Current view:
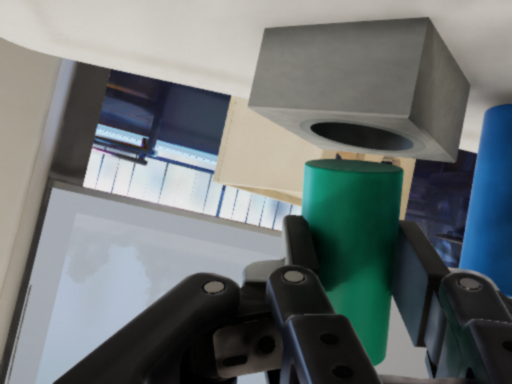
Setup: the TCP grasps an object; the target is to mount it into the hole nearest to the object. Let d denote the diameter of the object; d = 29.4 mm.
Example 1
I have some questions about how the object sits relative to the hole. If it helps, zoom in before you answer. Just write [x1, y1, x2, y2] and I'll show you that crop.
[242, 50, 512, 320]
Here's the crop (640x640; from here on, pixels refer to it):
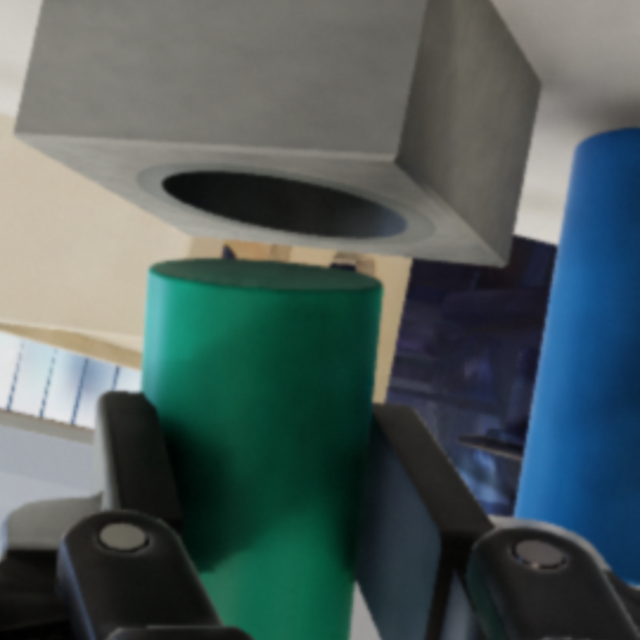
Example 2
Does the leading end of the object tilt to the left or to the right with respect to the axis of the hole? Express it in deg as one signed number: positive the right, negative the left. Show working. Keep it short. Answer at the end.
Leading end at x=264, y=272
30 mm back along its center line: x=246, y=500
If it were straight, that would be at x=217, y=506
The difference has a component of 27.9 px to the right
At about 7.95 px/mm, that's 27.9 / 7.95 = 3.5 mm
Its back end leans asin(3.5 / 30) = 7° that way, so its leading end points to the left
So: -7
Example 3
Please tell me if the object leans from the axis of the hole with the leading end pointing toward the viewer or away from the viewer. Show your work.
If it were straight, the object would be seen about 81° from end-on
It's seen about 97° from end-on
Its back end leans 97 - 81 = 16° away from the viewer, so its leading end points toward the viewer
So: toward
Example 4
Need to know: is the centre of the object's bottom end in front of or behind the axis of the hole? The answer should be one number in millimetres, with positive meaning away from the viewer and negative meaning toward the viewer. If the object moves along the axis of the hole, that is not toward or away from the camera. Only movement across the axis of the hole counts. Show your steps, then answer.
Leading end at x=264, y=272, hole at x=282, y=206
Gap along the axis ≈ 8.3 mm
Pushed straight in, it lands at x=277, y=209
Its miss has a component of 3.7 px away from the viewer
Scale that way ≈ 1.66 px/mm
Offset = 3.7 / 1.66 = 2.2 mm
So: 2.2
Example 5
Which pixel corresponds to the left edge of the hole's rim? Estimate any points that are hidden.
x=161, y=185
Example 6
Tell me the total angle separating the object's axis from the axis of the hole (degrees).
17
